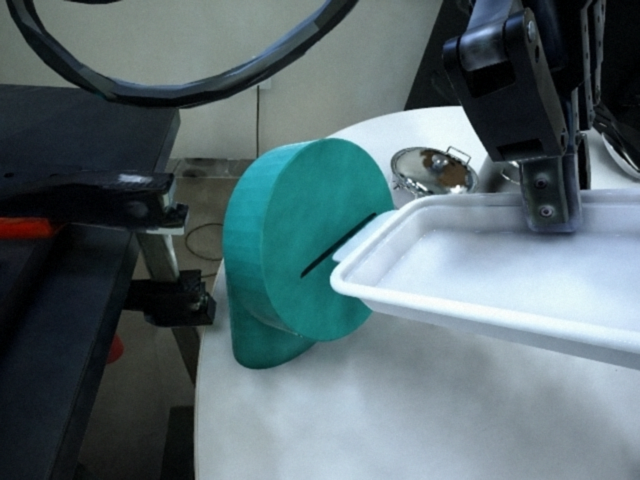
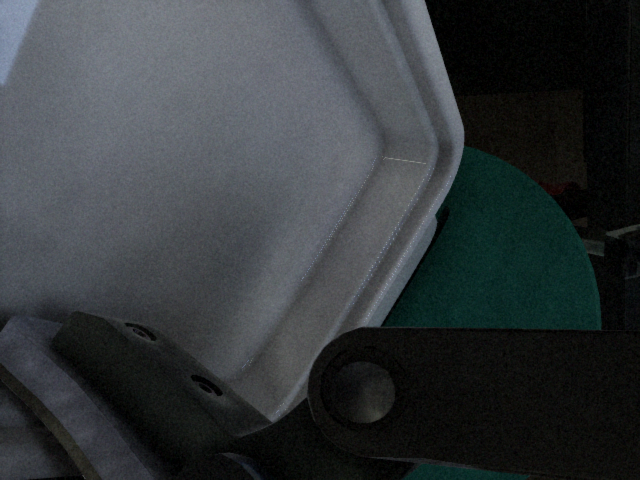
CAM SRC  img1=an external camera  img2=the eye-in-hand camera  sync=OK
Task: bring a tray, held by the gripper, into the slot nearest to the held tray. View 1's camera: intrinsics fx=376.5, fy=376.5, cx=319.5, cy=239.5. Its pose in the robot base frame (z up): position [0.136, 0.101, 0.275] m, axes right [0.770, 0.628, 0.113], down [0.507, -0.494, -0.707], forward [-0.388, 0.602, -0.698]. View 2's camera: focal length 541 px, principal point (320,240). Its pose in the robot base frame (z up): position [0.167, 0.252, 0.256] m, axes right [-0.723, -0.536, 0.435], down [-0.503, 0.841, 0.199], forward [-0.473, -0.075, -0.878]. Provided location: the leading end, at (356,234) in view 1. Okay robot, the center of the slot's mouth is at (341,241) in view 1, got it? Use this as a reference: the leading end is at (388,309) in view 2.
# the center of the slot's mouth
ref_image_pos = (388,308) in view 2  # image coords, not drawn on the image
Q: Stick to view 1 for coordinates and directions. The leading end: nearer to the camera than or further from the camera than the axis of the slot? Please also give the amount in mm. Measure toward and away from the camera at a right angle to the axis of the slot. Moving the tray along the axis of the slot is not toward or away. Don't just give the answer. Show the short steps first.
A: View 1: leading end at (356,234), slot at (341,241)
View 2: leading end at (388,309), slot at (388,308)
Let g be the gap along the axis, d the offset away from view 1's camera, and s the offset downward in view 1
s ≈ -4.4 mm
In view 1 it looks 8.2 mm out along the axis: 0.76 g + 0.65 d + 0.01 s = 8.2
In view 2 it looks 0.2 mm across the axis (down is positive): 0.9 d - 0.44 s = 0.2
Solving: g = 12.5 mm, d = -1.9 mm
Final answer: Nearer, 1.9 mm
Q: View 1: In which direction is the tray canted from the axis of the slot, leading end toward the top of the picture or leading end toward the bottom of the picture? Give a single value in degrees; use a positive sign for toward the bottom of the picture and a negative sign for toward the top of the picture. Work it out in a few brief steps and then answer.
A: Leading end at (356,234)
50 mm back along its center line: (437,239)
If it were straight, that would be at (436,240)
The difference has a component of 1.2 px toward the top of the picture
At about 2.06 px/mm, that's 1.2 / 2.06 = 0.6 mm
Its tail end leans asin(0.6 / 50) = 1° that way, so its leading end points toward the bottom of the picture
Final answer: 1
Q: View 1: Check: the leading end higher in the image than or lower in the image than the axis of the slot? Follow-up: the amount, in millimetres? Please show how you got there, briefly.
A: Leading end at (356,234), slot at (341,241)
Gap along the axis ≈ 12.5 mm
Pushed straight in, it lands at (340,233)
Its miss has a component of 7.3 px toward the top of the picture
Scale that way ≈ 1.66 px/mm
Offset = 7.3 / 1.66 = 4.4 mm
Final answer: Higher, 4.4 mm
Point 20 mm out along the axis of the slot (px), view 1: (368,243)
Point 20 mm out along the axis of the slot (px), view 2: (369,293)
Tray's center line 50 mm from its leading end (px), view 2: (324,262)
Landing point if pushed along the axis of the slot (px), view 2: (399,317)
